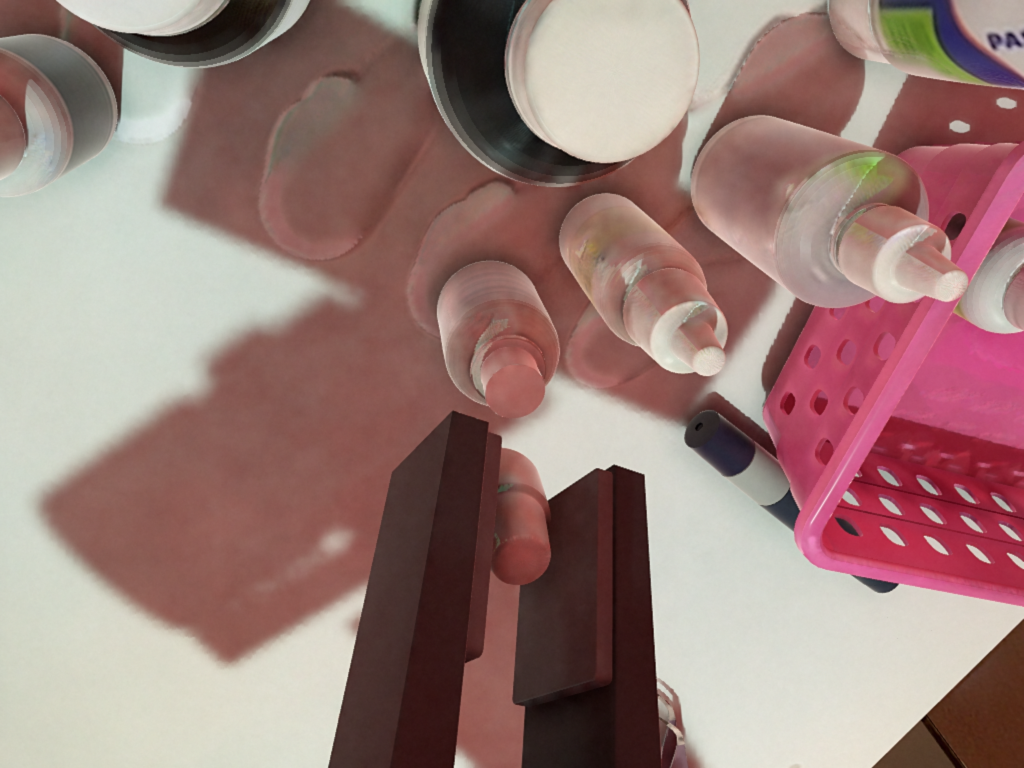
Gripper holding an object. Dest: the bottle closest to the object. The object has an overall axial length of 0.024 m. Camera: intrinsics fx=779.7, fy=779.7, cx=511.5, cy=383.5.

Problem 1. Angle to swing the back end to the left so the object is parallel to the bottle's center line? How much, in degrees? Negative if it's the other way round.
6

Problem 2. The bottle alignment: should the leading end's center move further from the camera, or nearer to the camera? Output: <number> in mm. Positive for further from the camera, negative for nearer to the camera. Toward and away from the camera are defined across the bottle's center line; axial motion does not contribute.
-0.3

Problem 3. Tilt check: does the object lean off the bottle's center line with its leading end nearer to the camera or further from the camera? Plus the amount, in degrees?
4° further
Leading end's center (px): [491, 491]
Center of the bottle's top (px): [515, 392]
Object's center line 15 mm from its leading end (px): [509, 532]
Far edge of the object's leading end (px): [502, 531]
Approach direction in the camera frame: [-0.14, -0.45, 0.88]
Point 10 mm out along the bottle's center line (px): [521, 412]
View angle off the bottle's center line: 29°
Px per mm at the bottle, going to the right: 4.2
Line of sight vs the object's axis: 32°
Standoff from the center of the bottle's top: 35.5 mm
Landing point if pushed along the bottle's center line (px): [472, 404]
